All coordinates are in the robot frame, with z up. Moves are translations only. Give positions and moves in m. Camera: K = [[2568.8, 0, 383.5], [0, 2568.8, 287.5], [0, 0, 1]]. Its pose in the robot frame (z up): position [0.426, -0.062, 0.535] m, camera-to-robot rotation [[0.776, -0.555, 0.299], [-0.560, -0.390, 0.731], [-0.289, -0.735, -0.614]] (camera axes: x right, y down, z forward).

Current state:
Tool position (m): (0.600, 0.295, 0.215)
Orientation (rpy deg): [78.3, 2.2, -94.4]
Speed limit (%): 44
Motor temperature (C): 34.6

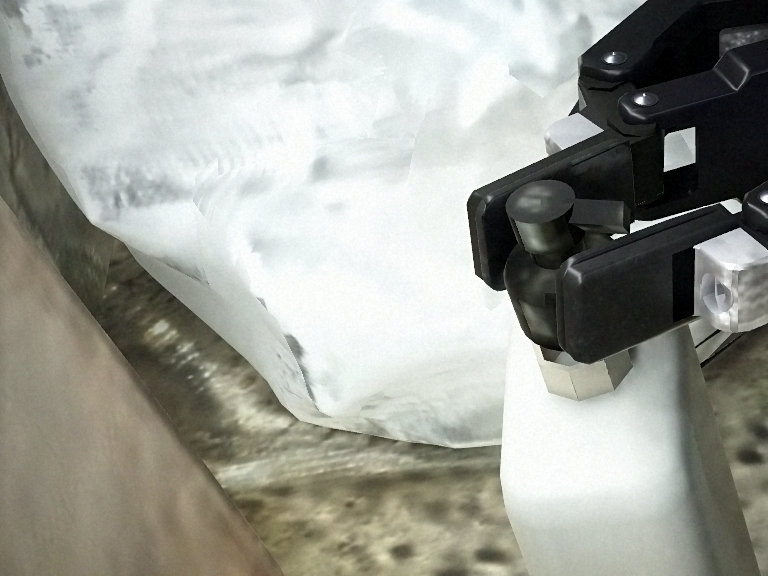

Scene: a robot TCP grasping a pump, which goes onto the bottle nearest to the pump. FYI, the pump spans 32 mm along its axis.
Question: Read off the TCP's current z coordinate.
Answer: 0.215 m
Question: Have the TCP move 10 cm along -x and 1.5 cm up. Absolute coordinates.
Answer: (0.500, 0.295, 0.230)
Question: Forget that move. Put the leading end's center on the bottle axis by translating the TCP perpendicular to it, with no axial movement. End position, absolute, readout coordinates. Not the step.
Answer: (0.602, 0.304, 0.215)
